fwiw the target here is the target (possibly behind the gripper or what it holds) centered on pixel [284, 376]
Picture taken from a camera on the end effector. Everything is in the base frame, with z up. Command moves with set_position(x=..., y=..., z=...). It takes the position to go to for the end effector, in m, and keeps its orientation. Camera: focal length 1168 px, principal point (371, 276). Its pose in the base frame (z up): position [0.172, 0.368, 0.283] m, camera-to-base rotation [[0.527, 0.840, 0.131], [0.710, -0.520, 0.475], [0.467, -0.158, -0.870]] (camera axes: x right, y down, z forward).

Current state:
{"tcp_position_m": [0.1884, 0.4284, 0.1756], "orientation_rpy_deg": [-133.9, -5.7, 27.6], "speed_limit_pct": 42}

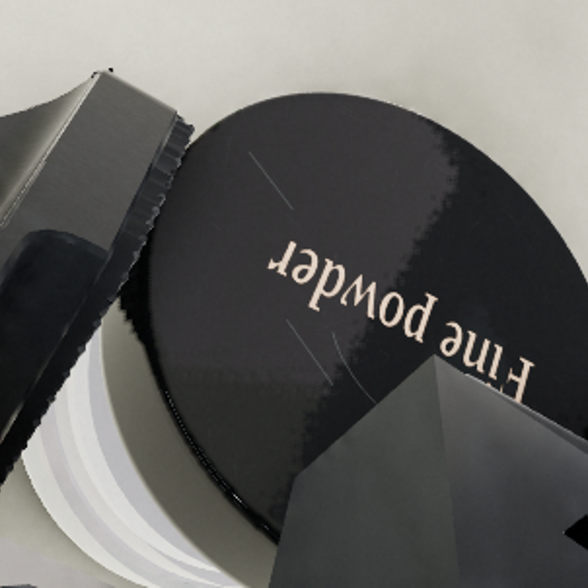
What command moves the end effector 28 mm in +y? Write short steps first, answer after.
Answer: Now at [0.1884, 0.4284, 0.1756]
Move by [0.0000, 0.0280, 0.0000]
x: 0.1884 + 0.0000 = 0.1884
y: 0.4284 + 0.0280 = 0.4564
z: 0.1756 + 0.0000 = 0.1756
Final answer: set_position(x=0.1884, y=0.4564, z=0.1756)
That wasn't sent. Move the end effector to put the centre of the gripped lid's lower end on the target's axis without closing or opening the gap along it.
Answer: set_position(x=0.1881, y=0.4287, z=0.1756)
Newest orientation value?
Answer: [-133.9, -5.7, 27.6]
